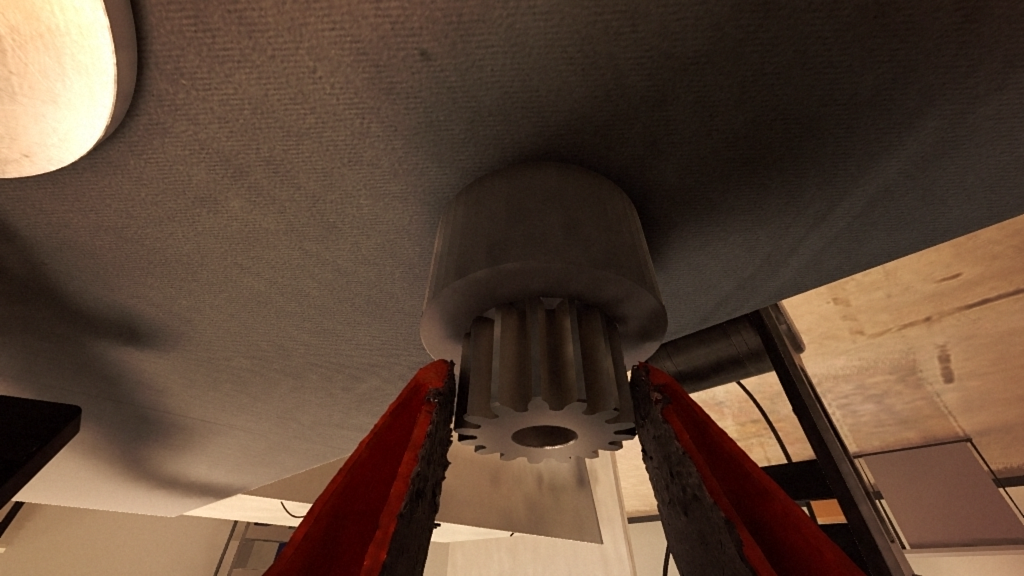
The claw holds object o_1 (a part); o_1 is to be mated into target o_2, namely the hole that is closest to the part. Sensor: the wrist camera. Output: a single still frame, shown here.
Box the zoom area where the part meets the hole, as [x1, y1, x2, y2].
[420, 260, 720, 560]
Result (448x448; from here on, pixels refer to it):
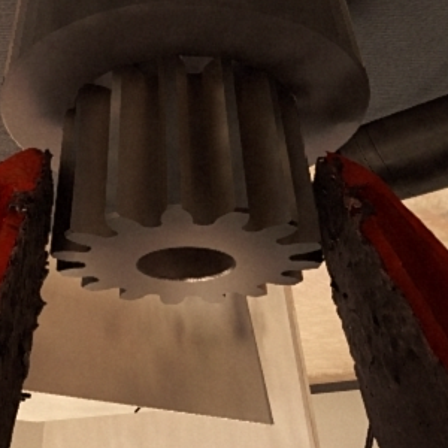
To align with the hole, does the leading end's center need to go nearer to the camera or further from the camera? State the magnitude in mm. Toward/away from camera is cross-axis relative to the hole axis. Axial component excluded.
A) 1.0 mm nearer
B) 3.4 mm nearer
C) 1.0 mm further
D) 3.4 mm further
D
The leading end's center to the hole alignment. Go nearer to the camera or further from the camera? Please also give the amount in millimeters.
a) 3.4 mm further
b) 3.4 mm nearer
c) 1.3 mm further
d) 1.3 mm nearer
a
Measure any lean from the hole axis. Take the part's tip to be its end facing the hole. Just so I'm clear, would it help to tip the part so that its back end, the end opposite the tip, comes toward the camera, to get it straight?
No
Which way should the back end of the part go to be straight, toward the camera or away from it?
Away from the camera, by 2°.
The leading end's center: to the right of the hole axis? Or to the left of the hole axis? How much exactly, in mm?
left, 0.3 mm
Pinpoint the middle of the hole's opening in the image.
(181, 124)
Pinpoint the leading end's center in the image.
(180, 124)
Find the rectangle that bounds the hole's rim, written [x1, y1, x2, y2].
[68, 56, 296, 174]
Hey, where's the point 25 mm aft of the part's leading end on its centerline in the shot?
(185, 261)
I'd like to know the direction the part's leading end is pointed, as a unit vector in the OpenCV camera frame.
[0.01, -0.76, 0.64]
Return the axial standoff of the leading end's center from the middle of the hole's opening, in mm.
2.0 mm
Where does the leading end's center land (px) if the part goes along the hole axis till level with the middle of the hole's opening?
(179, 115)
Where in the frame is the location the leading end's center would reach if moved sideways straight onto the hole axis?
(182, 133)
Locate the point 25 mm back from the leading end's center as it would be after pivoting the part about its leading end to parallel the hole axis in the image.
(186, 262)
